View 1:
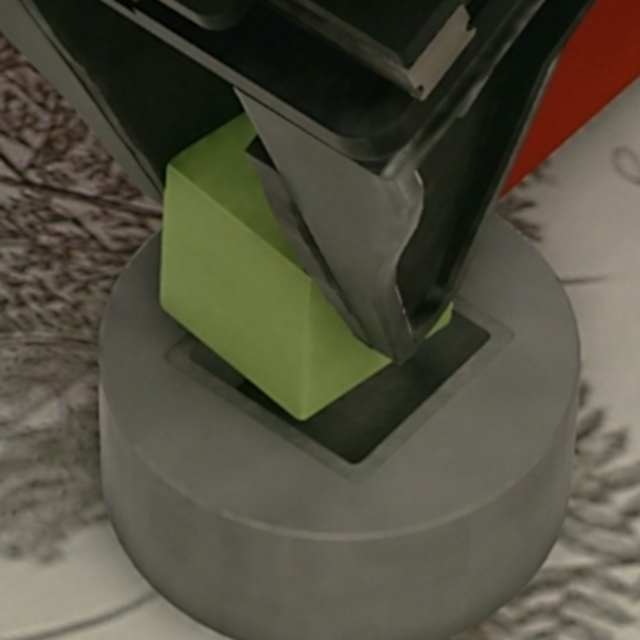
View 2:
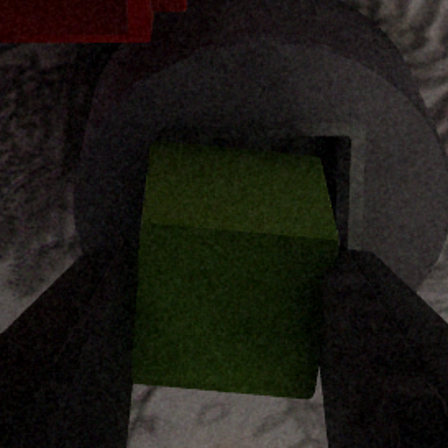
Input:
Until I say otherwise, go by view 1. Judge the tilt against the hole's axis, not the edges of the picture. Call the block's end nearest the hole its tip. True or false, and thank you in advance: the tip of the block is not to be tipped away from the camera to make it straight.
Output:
False

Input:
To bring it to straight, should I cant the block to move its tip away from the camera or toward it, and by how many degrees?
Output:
Tip away from the camera, 3.1°

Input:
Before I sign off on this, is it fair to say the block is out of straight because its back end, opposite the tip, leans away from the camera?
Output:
Yes

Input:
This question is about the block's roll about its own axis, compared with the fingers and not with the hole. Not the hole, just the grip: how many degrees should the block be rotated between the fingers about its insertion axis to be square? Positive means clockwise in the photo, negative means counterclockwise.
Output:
-6.2°

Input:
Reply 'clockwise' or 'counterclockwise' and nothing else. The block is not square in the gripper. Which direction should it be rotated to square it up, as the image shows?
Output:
counterclockwise

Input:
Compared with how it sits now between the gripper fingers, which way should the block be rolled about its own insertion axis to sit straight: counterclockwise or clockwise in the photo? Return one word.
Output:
counterclockwise

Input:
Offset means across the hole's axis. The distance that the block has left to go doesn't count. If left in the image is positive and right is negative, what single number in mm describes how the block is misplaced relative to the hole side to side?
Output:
+4.2 mm

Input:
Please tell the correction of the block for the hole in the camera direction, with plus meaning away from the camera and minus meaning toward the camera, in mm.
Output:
-3.2 mm

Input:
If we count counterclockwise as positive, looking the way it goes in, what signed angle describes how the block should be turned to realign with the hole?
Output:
7.3°

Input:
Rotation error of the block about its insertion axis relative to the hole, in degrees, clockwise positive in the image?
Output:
+7.3

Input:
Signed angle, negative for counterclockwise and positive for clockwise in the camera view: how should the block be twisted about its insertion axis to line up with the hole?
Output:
-7.3°

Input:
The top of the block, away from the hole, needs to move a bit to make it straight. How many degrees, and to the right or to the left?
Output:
2.1° to the left

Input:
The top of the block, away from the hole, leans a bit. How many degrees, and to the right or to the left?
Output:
2.1° to the right

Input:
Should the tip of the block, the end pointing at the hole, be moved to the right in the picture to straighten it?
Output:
Yes
